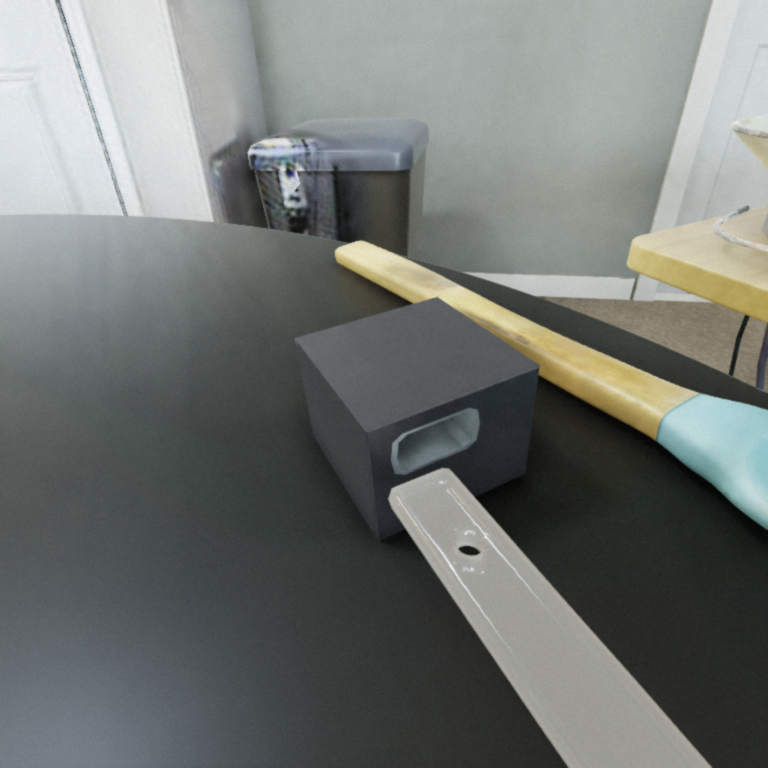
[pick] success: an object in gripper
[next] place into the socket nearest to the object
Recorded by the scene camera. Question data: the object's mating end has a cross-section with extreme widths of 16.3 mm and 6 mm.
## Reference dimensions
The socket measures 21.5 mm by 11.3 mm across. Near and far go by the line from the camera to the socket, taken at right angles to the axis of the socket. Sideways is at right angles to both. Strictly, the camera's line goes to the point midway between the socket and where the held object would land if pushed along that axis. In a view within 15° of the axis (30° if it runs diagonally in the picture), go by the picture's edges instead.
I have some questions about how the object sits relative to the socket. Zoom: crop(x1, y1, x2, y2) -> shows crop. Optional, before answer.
crop(270, 350, 600, 680)
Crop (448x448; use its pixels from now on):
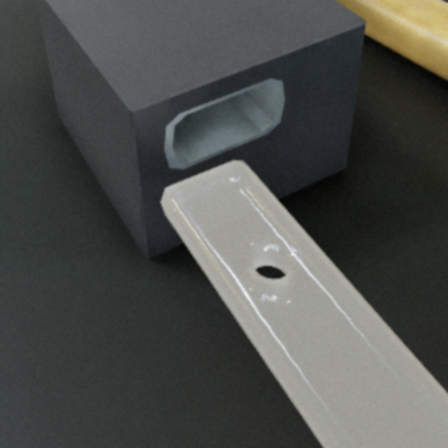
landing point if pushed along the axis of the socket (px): (178, 153)
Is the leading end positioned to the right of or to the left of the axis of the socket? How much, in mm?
9.7 mm left
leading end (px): (199, 180)
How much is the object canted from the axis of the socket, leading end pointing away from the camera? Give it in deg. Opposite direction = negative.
-1
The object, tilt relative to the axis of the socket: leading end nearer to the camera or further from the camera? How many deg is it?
1° nearer
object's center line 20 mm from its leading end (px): (269, 272)
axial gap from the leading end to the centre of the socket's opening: 7.4 mm
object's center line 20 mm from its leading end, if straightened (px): (270, 270)
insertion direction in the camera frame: [-0.45, -0.49, 0.75]
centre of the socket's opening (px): (226, 124)
